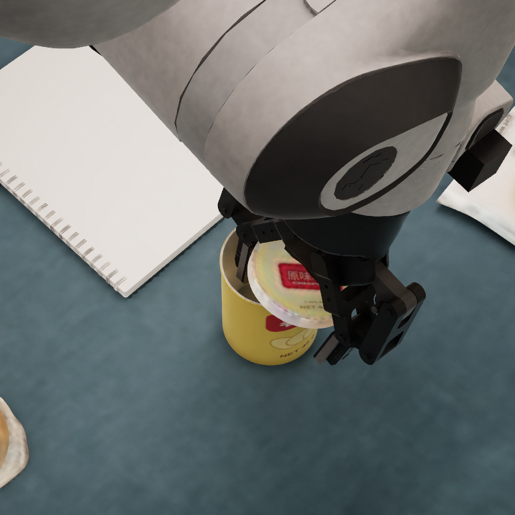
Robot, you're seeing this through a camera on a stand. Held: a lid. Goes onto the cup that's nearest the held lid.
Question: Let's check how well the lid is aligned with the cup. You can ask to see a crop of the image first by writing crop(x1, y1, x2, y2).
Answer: crop(160, 160, 420, 420)
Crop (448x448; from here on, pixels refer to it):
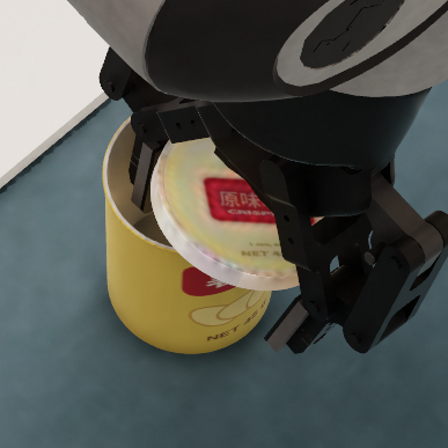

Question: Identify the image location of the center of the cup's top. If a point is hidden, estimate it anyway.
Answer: (194, 172)

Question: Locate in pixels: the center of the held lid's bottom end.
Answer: (246, 206)

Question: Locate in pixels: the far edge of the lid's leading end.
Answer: (247, 129)

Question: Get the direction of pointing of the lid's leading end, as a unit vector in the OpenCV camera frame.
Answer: [-0.27, 0.59, 0.76]

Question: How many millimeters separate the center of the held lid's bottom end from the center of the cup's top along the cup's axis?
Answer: 13.2 mm

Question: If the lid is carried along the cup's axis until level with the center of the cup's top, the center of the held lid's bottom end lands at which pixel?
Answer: (245, 224)

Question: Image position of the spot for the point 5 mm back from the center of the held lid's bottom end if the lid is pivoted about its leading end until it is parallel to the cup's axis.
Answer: (247, 199)

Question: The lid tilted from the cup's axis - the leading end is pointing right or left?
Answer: Left

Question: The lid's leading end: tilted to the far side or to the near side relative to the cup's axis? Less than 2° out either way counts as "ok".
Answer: Near side

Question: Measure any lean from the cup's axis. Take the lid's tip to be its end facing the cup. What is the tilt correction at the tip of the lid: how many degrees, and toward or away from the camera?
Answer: 8° away from the camera

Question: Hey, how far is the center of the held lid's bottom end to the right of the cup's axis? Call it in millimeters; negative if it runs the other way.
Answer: 19.4

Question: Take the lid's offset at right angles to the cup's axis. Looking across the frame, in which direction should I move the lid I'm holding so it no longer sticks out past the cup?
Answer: To the left.

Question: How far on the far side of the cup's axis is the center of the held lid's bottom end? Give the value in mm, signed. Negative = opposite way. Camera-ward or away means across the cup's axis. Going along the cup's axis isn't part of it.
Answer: -20.4
